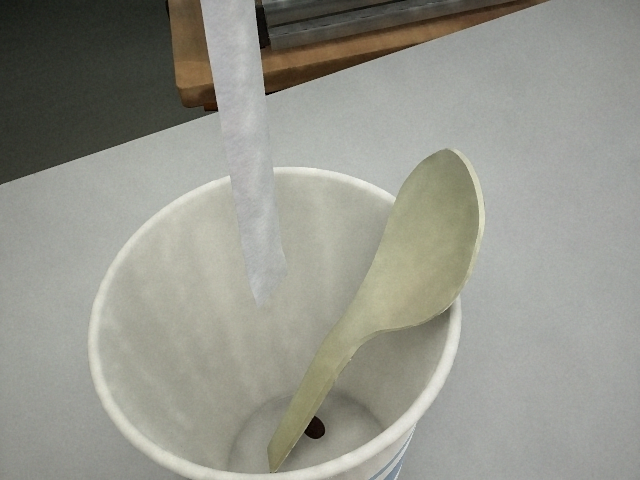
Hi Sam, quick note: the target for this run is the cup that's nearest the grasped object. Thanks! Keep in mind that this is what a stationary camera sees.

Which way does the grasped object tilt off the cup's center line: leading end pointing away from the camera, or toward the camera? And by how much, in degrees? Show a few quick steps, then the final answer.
Leading end at (272, 291)
50 mm back along its center line: (250, 127)
If it were straight, that would be at (238, 135)
The difference has a component of 5.1 px away from the camera
At about 3.65 px/mm, that's 5.1 / 3.65 = 1.4 mm
Its rear end leans asin(1.4 / 50) = 2° that way, so its leading end points toward the camera
Answer: toward, 2°

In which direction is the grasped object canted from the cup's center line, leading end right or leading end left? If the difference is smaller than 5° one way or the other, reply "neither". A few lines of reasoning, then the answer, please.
Leading end at (272, 291)
50 mm back along its center line: (250, 127)
If it were straight, that would be at (238, 135)
The difference has a component of 13.9 px right
At about 5.5 px/mm, that's 13.9 / 5.5 = 2.5 mm
Its rear end leans asin(2.5 / 50) = 3° that way, so its leading end points left
Answer: neither

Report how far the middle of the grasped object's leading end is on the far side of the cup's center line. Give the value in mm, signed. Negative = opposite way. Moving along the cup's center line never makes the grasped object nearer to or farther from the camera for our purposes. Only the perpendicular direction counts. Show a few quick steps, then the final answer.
Leading end at (272, 291), cup at (271, 299)
Gap along the axis ≈ 1.2 mm
Pushed straight in, it lands at (273, 294)
Its miss has a component of 4.0 px away from the camera
Scale that way ≈ 3.42 px/mm
Offset = 4.0 / 3.42 = 1.2 mm
Answer: 1.2

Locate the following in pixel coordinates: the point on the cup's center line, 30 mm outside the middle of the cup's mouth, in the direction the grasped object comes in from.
(252, 217)
